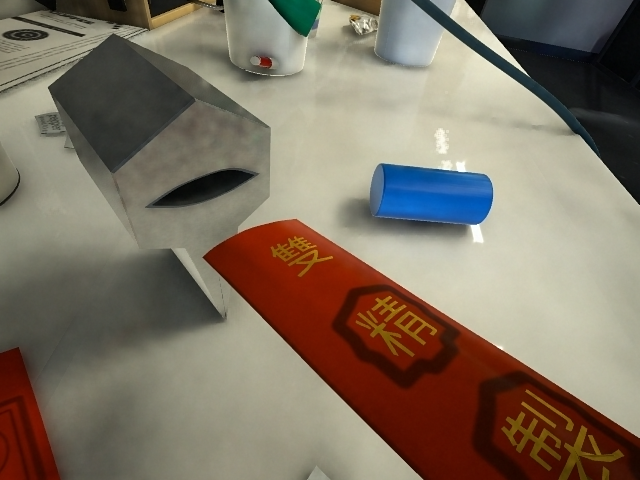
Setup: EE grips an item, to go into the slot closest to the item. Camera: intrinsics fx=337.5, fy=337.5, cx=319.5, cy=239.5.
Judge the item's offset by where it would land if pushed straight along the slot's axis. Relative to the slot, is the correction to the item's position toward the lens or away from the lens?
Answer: Toward the lens
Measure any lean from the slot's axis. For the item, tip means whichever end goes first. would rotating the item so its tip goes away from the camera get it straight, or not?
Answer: no
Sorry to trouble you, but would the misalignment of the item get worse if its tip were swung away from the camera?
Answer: Yes
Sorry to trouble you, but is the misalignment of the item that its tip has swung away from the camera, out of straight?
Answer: Yes
